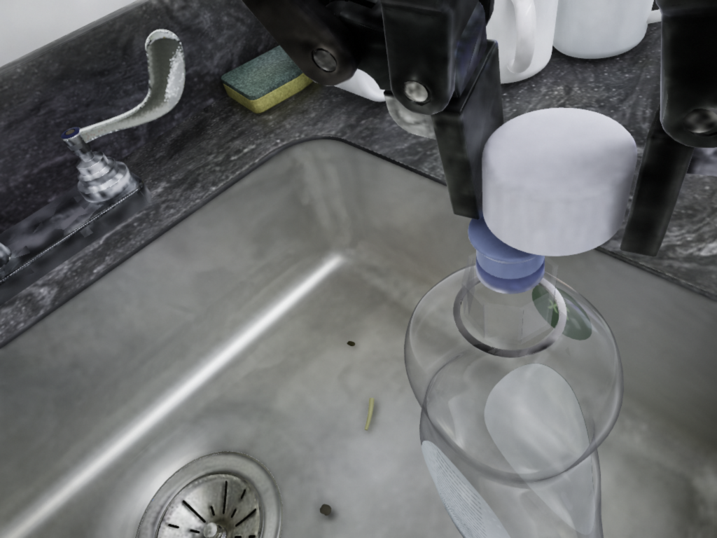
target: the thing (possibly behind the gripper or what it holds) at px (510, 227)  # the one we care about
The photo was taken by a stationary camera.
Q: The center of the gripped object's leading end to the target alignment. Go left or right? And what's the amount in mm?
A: Left, 8.9 mm
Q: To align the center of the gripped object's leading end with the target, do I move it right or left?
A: Left
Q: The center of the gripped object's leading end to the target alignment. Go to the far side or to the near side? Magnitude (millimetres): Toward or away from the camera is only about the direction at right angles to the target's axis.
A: Near side, 4.3 mm
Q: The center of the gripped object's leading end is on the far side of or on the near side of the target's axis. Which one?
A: Far side
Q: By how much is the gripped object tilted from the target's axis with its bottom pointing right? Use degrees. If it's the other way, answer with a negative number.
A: 0.3
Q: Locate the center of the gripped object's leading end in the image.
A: (550, 207)
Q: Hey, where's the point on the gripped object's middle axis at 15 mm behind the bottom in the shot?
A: (555, 156)
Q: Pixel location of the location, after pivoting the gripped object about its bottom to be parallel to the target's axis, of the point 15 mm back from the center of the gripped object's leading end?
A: (556, 156)
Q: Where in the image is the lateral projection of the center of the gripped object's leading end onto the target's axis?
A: (511, 218)
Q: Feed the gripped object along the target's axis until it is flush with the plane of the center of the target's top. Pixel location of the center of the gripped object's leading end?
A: (549, 217)
